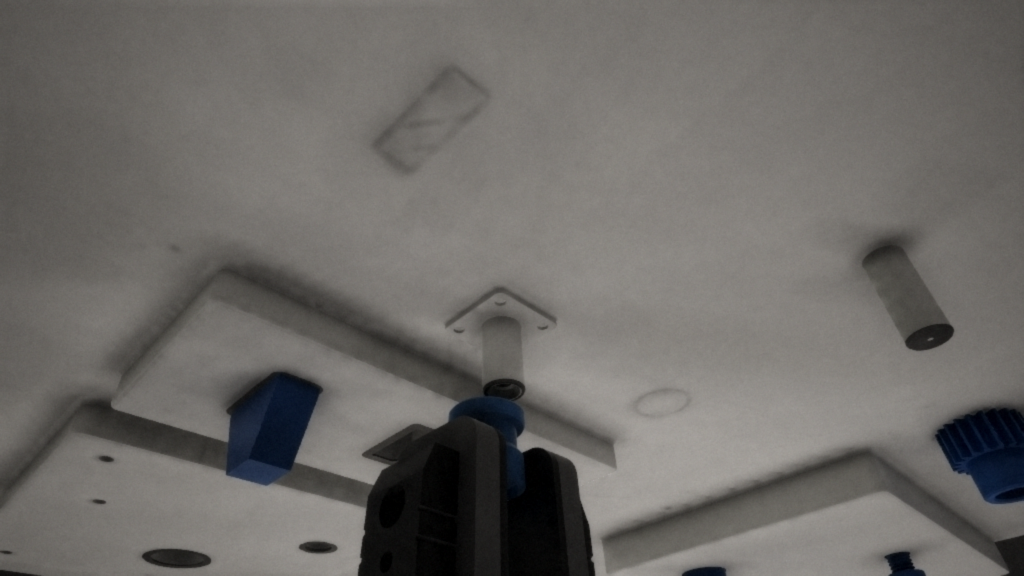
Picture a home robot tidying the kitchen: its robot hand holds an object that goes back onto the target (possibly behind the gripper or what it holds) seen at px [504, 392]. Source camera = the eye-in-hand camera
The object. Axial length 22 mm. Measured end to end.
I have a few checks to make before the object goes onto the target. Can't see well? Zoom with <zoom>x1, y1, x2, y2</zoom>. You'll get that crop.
<zoom>430, 340, 570, 480</zoom>
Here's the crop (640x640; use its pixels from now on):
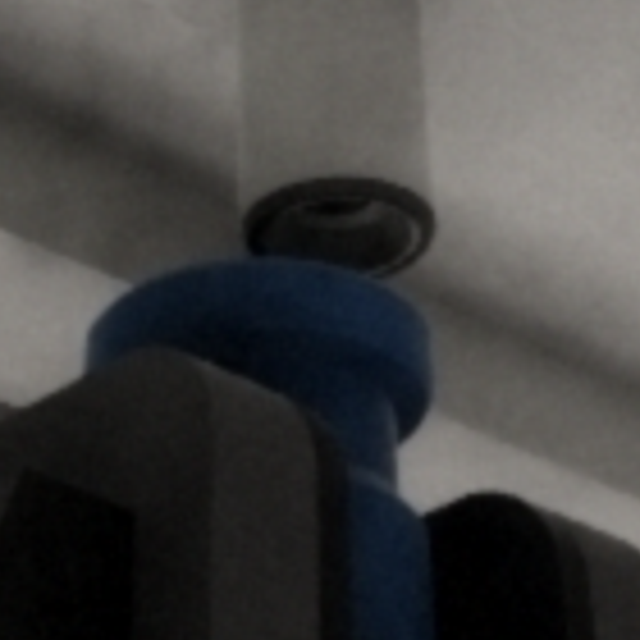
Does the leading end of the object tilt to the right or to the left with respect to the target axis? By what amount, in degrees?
0°
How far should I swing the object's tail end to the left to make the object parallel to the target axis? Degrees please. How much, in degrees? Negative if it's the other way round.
0
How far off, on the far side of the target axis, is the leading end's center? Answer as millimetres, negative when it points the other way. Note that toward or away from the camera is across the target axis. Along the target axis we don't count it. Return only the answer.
1.3
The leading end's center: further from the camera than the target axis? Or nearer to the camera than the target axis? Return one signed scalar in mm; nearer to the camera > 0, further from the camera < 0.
-1.3
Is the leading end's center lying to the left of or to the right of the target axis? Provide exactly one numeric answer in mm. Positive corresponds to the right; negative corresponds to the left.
-3.5
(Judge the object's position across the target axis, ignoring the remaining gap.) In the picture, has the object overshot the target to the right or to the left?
It has overshot to the left.
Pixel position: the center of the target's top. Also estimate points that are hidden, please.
(338, 239)
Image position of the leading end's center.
(257, 337)
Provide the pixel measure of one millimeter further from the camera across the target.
12.0
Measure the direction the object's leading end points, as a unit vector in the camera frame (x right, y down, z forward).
[-0.04, -0.77, 0.64]
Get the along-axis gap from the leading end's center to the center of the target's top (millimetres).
3.7 mm
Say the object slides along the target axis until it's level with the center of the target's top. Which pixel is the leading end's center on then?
(256, 258)
